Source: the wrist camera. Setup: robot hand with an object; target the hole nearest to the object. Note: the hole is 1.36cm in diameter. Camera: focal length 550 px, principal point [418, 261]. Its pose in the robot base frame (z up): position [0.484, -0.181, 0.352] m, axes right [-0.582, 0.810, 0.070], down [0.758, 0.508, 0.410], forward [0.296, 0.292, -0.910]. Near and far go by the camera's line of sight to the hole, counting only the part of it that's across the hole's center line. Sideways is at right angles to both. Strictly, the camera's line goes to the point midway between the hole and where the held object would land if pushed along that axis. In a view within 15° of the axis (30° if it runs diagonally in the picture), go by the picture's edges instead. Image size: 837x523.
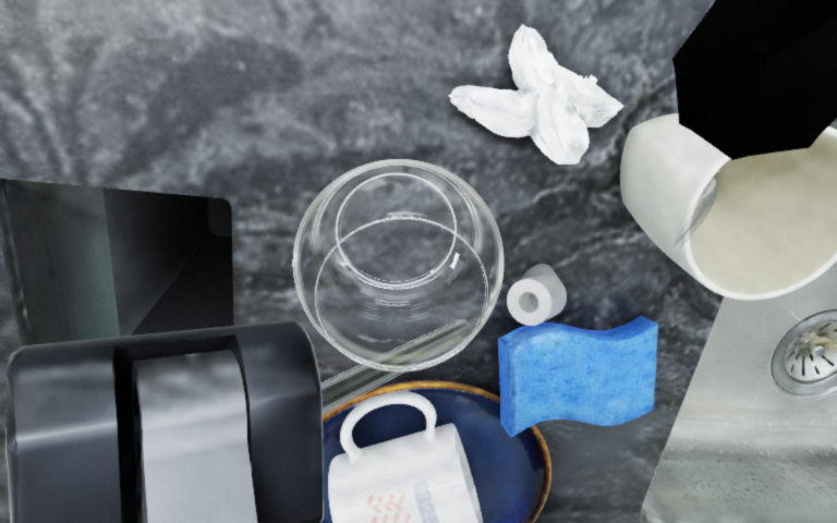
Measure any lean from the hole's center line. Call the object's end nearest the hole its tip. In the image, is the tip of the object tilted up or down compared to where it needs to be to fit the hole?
up
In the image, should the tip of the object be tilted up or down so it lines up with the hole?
down
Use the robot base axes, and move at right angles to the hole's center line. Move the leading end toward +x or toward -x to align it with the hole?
+x
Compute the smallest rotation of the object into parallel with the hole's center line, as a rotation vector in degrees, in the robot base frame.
[2, -1, -1]
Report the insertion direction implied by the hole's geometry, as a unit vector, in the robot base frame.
[-0.12, 0.63, -0.77]
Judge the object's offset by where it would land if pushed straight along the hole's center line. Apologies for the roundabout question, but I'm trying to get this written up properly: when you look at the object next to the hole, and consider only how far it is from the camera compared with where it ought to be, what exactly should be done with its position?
Move it farther from the camera
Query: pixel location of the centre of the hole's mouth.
[528, 302]
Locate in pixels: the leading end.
[463, 328]
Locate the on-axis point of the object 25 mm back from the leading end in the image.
[438, 341]
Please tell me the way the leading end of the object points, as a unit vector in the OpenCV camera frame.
[0.52, -0.12, 0.85]
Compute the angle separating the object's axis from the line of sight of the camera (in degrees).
30 deg
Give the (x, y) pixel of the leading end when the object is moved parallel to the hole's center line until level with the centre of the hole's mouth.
[530, 300]
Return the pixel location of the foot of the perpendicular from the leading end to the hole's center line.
[460, 330]
